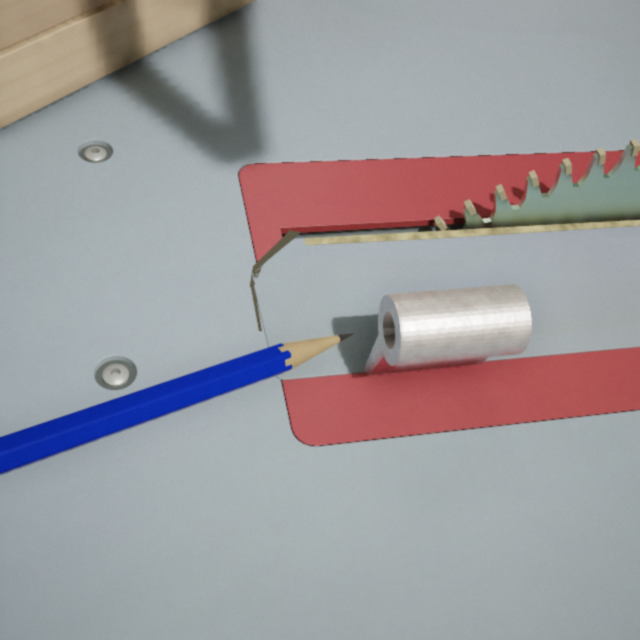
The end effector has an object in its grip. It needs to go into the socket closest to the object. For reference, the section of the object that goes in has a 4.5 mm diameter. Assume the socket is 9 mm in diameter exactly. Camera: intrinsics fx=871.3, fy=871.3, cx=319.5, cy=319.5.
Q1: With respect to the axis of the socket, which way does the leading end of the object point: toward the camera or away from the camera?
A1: Away

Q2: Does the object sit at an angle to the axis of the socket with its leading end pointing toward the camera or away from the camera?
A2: Away

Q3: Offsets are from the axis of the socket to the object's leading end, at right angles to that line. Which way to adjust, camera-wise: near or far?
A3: Far.

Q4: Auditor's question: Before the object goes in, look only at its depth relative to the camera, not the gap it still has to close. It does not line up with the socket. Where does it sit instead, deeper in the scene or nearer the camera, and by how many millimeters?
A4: Nearer the camera, 5 mm

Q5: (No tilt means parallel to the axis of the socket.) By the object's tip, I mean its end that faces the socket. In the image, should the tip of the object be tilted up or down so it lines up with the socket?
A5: down

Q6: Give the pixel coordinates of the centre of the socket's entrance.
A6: (389, 330)

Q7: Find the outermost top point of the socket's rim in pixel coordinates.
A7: (387, 311)

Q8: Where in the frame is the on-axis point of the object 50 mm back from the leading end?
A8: (158, 401)

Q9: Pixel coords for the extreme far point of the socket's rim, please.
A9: (383, 331)

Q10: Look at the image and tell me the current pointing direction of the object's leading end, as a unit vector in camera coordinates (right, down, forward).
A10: [0.78, -0.25, 0.58]

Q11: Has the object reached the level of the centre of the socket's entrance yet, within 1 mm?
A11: No

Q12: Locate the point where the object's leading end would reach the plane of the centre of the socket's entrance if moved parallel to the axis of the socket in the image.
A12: (395, 329)

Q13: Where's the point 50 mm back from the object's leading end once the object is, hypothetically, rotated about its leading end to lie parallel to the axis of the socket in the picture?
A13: (128, 354)

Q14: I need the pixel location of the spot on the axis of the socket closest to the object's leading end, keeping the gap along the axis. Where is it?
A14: (347, 334)
